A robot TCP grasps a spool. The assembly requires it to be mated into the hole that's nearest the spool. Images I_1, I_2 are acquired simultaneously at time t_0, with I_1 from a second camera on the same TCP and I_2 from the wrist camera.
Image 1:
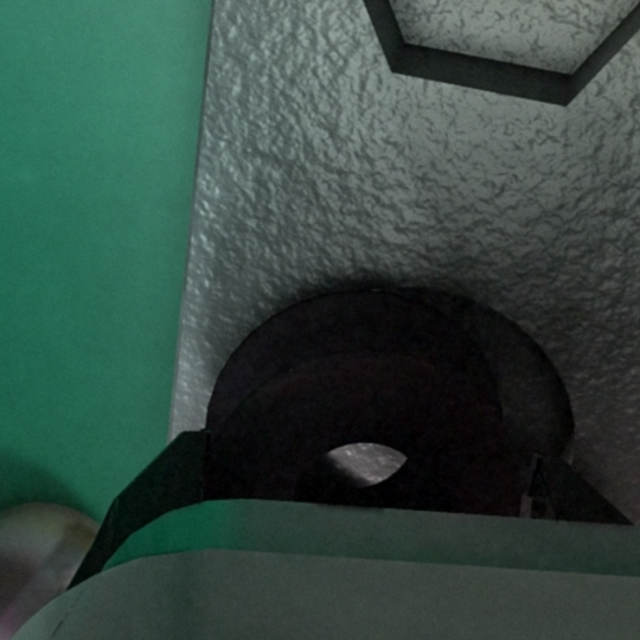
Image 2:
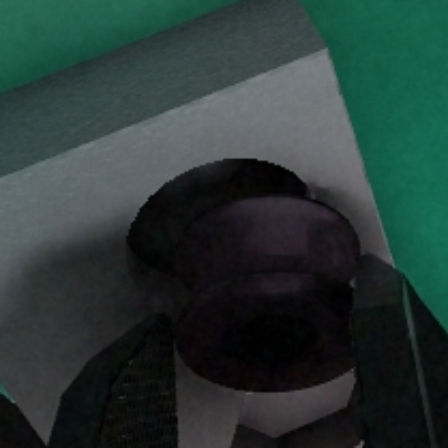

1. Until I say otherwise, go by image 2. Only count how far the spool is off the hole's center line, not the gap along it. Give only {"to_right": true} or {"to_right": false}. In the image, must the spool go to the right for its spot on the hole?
{"to_right": false}
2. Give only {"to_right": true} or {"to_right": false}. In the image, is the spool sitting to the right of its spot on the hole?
{"to_right": true}
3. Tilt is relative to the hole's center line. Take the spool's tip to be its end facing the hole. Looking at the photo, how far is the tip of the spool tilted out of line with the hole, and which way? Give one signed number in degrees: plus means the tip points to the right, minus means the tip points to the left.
13.0°
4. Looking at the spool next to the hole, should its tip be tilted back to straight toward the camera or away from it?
Its tip should be tilted back away from the camera.
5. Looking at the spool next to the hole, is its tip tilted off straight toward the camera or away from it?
Its tip is tilted off toward the camera.
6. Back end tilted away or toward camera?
away
